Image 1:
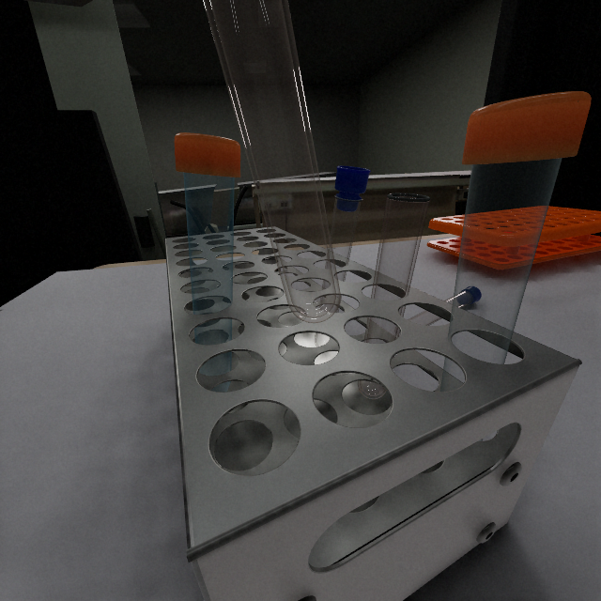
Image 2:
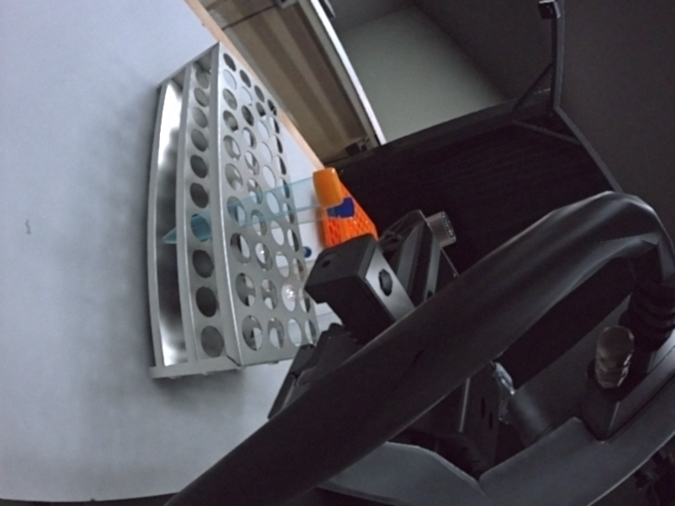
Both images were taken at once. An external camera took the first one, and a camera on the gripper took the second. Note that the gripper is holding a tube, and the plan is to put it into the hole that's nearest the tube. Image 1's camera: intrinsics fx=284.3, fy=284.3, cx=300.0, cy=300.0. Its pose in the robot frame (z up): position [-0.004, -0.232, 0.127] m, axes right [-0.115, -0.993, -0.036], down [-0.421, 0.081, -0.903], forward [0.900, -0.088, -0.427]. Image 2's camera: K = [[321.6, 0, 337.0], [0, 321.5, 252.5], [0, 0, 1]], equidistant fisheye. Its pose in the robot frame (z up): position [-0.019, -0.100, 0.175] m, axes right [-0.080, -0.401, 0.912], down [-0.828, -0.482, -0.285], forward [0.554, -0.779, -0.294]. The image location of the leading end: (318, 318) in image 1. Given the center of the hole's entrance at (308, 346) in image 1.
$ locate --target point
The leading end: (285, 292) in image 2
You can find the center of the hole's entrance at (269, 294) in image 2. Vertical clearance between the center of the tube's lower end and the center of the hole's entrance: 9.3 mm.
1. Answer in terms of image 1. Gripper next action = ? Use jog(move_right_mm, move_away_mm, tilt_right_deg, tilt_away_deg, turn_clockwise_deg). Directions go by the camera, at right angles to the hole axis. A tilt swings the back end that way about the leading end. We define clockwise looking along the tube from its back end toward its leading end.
jog(-3.1, -0.7, 11, 3, 0)

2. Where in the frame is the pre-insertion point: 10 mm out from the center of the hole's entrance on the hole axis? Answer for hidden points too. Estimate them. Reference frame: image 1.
(308, 317)

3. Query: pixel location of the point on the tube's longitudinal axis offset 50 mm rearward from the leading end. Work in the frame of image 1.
(273, 122)

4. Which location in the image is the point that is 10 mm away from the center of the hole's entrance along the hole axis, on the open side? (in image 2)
(284, 290)

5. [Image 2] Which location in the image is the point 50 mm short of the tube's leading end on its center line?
(358, 263)

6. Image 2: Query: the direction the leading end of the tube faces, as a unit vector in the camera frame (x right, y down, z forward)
[-0.82, 0.35, 0.45]

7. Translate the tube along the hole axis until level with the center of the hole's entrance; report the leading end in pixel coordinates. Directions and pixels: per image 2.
(272, 295)

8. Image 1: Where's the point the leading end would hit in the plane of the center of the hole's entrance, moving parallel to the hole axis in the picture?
(319, 345)
